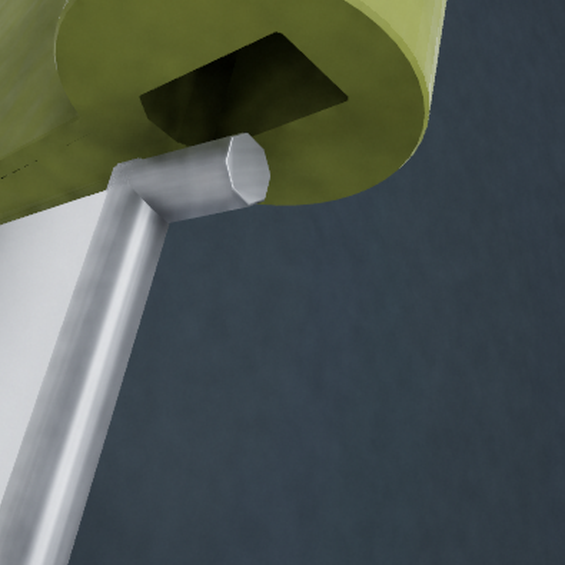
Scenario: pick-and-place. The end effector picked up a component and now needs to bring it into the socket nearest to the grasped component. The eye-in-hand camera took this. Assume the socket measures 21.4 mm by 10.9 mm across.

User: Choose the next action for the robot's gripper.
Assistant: Turn the component 7° counterclockwise, as seen from its back end. Shift the component 3 mm right and 6 mm toward the camera. Then guide it straight in.
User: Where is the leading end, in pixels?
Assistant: (189, 157)
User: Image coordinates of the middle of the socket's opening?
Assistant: (233, 100)
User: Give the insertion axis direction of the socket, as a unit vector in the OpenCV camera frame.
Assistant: [0.26, -0.83, 0.49]
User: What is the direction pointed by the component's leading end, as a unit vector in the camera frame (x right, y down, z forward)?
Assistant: [0.26, -0.83, 0.49]
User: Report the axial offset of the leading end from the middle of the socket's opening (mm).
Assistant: 4 mm
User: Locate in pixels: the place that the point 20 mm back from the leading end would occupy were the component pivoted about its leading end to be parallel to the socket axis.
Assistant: (138, 327)
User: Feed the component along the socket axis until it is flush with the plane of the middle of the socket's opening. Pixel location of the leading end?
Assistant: (199, 124)
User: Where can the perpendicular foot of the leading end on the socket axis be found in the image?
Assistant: (223, 134)
